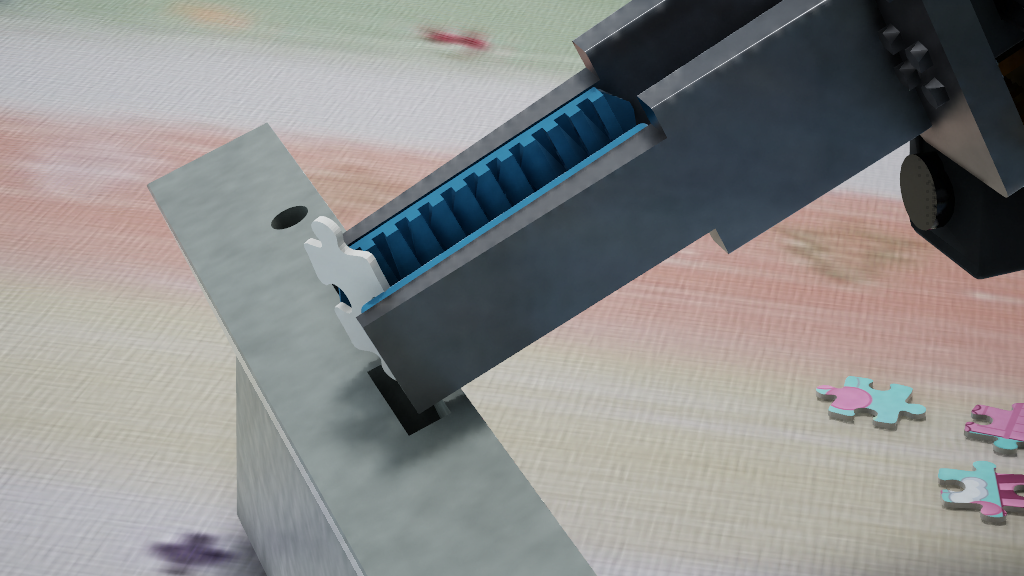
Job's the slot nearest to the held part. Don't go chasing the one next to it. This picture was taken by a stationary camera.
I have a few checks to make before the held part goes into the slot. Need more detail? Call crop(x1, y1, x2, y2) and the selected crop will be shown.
crop(230, 180, 530, 480)
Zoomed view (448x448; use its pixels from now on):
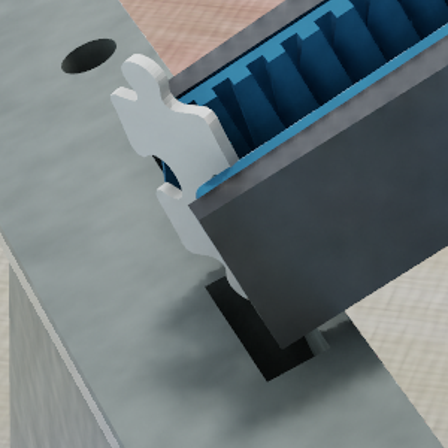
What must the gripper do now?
Turn the held part 25° clockwise, as seen from its rear end. Then slide it straight in.
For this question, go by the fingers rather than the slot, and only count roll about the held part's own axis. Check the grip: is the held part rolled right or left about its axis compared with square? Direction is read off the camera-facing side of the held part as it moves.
Right
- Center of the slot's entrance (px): x=266, y=316
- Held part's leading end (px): x=257, y=297
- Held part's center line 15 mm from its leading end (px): x=197, y=177
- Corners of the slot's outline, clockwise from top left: x=204, y=286, x=265, y=254, x=330, y=347, x=267, y=382
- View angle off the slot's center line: 59°
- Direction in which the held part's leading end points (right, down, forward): [0.36, 0.79, 0.50]
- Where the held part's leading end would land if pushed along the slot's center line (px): x=265, y=314
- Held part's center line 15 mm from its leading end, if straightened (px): x=199, y=177
